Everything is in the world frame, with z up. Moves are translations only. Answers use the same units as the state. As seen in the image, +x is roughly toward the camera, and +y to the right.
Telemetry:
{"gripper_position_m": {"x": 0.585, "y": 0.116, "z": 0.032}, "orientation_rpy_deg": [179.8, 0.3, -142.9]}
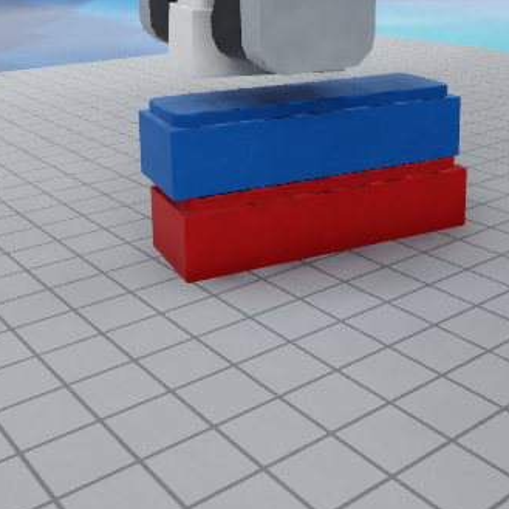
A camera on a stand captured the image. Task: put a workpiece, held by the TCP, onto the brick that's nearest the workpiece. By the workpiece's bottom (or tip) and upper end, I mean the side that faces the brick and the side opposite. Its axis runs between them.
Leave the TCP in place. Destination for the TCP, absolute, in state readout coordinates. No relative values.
{"x": 0.585, "y": 0.116, "z": 0.032}
